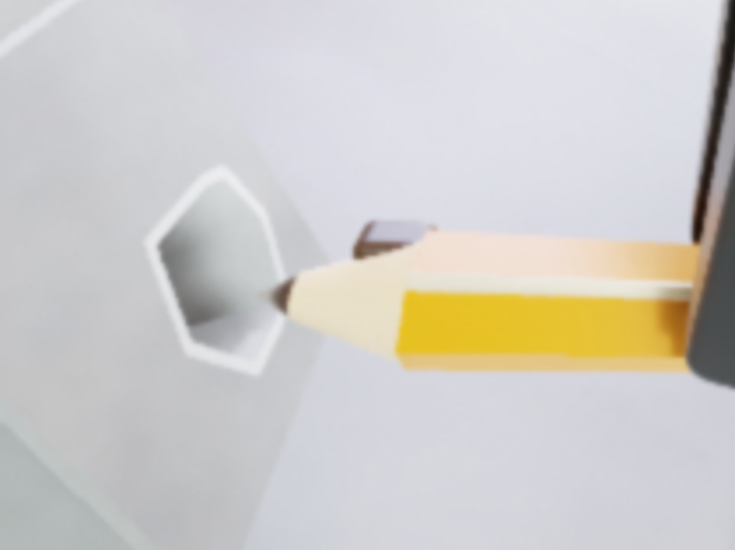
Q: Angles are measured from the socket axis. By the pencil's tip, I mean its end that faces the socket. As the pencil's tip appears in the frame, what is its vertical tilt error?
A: Tip tilted up

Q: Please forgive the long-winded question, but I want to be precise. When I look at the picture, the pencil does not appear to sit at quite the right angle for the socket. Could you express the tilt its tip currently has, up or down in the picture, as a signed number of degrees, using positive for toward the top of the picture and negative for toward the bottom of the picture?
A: +22°

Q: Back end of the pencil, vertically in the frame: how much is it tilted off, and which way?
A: 22°, down

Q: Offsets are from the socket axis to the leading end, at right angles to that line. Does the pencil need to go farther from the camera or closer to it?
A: Farther from the camera, by 4.6 mm.

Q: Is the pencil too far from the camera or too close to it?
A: Too close to the camera, by 4.6 mm.

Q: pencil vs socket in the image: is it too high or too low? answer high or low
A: low

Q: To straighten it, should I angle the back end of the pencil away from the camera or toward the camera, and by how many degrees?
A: Toward the camera, 9 degrees
